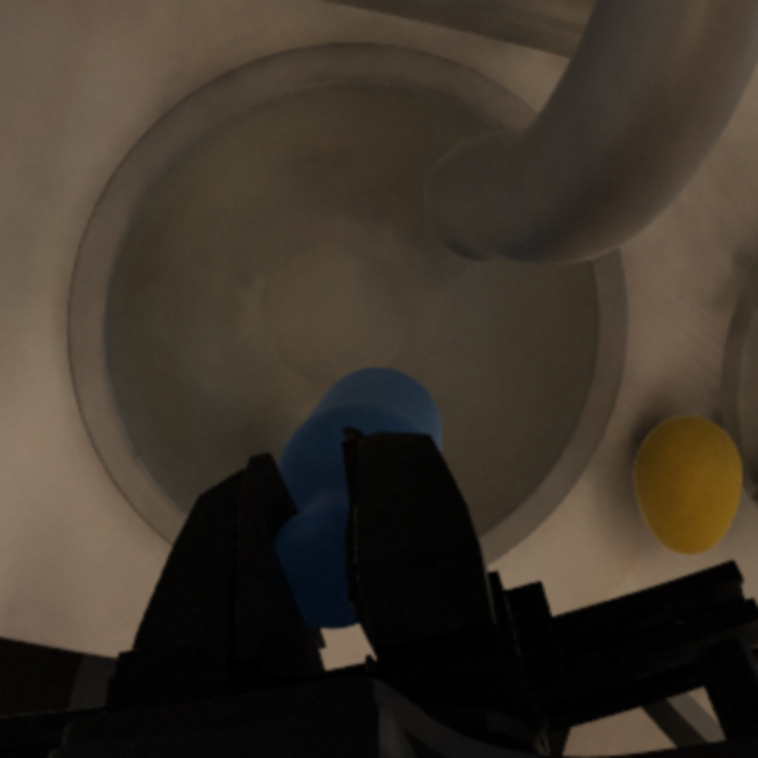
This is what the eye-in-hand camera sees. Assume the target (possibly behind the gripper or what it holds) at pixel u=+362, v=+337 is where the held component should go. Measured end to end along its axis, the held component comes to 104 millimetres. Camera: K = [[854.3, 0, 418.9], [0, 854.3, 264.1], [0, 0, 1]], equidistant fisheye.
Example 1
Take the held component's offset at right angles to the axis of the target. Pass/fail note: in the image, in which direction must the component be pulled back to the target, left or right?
Left

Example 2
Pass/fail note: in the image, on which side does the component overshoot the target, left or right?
Right

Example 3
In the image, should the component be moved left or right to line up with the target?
Left

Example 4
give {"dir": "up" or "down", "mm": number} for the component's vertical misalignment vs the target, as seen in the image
{"dir": "down", "mm": 21.0}

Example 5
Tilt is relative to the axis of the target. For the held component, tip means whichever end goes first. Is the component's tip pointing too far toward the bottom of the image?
Yes

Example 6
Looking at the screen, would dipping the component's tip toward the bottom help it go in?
No

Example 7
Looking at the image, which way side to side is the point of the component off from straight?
Right
